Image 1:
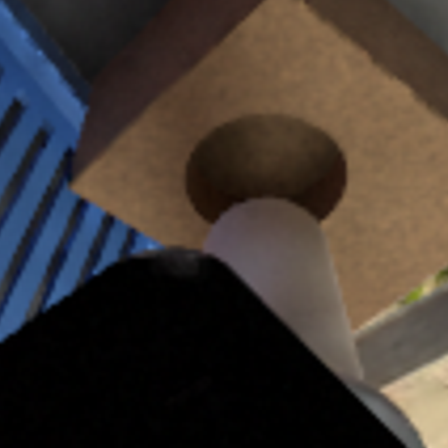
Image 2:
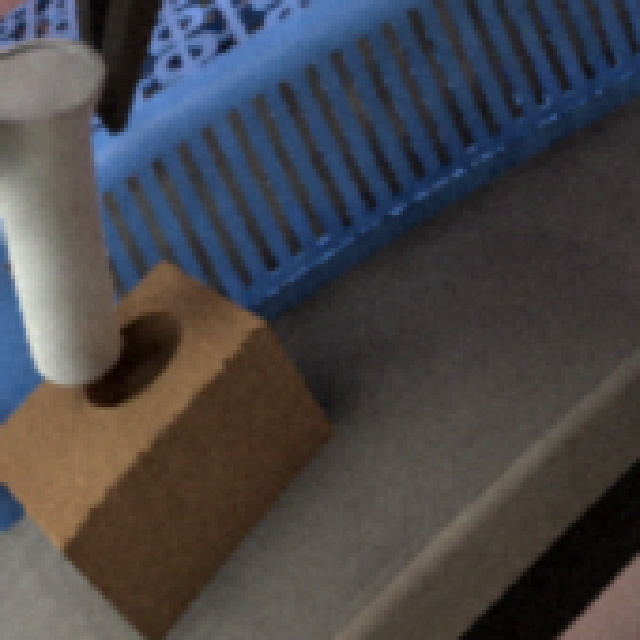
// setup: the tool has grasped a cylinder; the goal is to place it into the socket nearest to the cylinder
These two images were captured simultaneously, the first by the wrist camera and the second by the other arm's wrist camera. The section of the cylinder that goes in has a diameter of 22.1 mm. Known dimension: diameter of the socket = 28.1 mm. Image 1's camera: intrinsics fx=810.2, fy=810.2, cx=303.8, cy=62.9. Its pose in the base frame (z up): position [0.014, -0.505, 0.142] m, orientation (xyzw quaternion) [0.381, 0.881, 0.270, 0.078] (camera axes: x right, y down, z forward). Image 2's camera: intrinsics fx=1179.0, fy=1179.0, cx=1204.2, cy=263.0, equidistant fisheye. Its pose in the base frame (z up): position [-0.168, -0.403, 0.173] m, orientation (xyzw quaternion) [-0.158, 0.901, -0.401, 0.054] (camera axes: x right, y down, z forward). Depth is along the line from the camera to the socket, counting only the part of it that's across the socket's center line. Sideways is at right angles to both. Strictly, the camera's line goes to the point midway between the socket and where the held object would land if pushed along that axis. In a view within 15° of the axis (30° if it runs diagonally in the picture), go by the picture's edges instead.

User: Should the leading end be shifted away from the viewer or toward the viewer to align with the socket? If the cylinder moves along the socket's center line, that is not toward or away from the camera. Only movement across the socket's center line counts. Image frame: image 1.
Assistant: Toward
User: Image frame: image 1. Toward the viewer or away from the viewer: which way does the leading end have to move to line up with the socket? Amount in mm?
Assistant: 12.5 mm toward
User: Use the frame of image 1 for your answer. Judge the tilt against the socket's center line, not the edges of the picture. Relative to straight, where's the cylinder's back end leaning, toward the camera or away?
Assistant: It's leaning toward the camera.
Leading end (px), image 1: [266, 257]
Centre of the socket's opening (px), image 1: [266, 180]
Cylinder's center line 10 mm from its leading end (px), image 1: [267, 281]
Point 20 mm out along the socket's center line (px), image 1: [270, 266]
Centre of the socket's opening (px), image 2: [132, 358]
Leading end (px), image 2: [78, 351]
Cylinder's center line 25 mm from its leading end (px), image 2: [59, 257]
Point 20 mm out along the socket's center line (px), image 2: [86, 288]
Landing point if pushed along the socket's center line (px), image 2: [92, 370]
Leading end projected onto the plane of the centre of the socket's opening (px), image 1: [265, 233]
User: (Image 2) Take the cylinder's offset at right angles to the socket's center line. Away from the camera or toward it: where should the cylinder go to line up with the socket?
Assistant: Toward it
